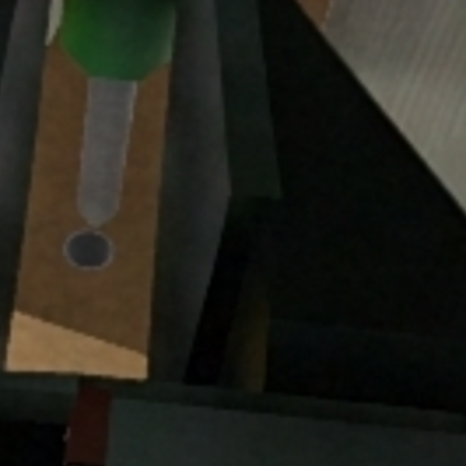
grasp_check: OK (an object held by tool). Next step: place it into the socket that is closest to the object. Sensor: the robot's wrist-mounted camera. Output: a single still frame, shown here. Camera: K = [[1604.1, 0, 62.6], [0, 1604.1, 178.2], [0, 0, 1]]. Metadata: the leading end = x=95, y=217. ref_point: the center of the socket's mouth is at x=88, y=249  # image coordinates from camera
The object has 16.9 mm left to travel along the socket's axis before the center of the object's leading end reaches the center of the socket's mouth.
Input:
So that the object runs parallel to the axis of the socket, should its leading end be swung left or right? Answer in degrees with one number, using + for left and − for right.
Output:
0
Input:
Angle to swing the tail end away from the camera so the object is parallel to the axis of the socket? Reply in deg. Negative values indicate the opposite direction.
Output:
10
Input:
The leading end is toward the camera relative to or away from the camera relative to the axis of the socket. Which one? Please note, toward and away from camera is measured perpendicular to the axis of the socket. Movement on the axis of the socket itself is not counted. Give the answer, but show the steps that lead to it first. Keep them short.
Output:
Leading end at x=95, y=217, socket at x=88, y=249
Gap along the axis ≈ 16.9 mm
Pushed straight in, it lands at x=87, y=284
Its miss has a component of 34.3 px toward the camera
Scale that way ≈ 5.17 px/mm
Offset = 34.3 / 5.17 = 6.6 mm
Final answer: Toward
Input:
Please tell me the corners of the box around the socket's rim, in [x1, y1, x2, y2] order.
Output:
[66, 231, 111, 267]
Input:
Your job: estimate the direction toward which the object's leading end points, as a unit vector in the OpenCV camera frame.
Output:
[-0.04, 0.48, 0.87]
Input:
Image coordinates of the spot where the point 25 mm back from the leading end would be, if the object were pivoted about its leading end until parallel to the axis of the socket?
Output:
x=110, y=104
